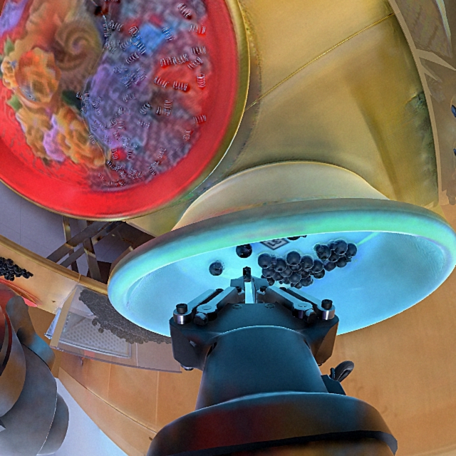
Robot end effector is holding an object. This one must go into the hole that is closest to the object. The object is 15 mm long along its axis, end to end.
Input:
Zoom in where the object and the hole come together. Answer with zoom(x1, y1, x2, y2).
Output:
zoom(180, 210, 280, 310)
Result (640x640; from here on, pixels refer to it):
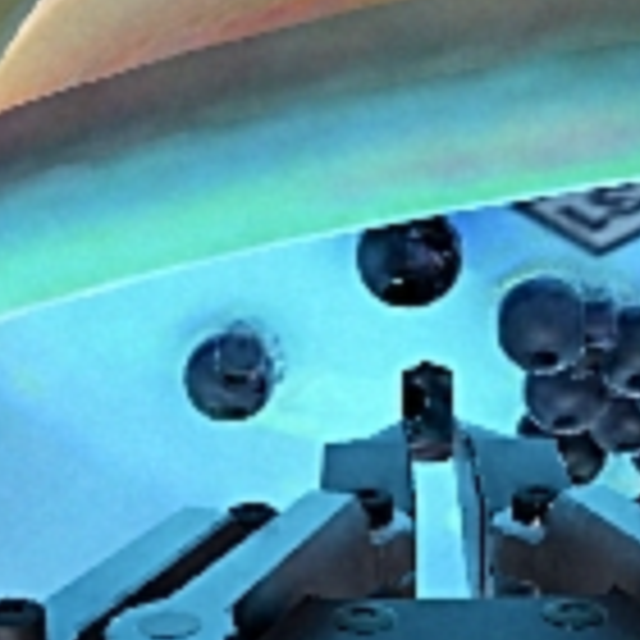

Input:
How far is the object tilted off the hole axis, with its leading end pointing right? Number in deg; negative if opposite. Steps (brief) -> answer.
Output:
Leading end at (426, 363)
10 mm back along its center line: (428, 421)
If it were straight, that would be at (428, 421)
The difference has a component of 0.4 px left
At about 6.44 px/mm, that's 0.4 / 6.44 = 0.1 mm
Its tail end leans asin(0.1 / 10) = 1° that way, so its leading end points right
Final answer: 1

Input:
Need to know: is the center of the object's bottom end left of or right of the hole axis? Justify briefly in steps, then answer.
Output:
Leading end at (426, 363), hole at (410, 292)
Gap along the axis ≈ 14.6 mm
Pushed straight in, it lands at (422, 284)
Its miss has a component of 12.3 px right
Scale that way ≈ 6.09 px/mm
Offset = 12.3 / 6.09 = 2.0 mm
Final answer: Right

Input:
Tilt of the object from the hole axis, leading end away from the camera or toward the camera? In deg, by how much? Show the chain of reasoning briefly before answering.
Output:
If it were straight, the object would be seen about 63° from end-on
It's seen about 64° from end-on
Its tail end leans 64 - 63 = 1° away from the camera, so its leading end points toward the camera
Final answer: Toward, 1°
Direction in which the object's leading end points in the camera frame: [0.01, -0.81, 0.59]
